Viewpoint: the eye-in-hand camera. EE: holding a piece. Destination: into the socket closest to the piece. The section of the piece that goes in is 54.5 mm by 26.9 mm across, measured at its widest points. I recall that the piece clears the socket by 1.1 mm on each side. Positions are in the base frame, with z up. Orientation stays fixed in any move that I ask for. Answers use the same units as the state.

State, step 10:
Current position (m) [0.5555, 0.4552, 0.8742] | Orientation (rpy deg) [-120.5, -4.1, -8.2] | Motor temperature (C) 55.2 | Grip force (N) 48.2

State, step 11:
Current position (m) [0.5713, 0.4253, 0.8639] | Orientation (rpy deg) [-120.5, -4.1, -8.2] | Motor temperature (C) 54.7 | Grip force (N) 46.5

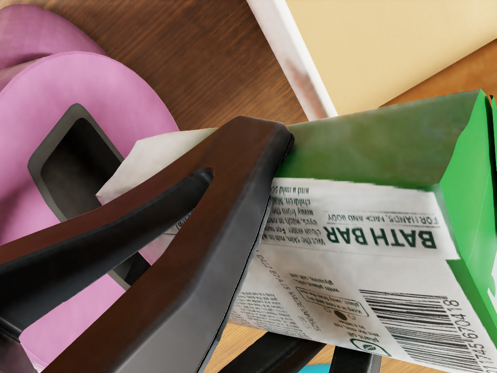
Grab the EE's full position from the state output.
[0.5713, 0.4253, 0.8639]
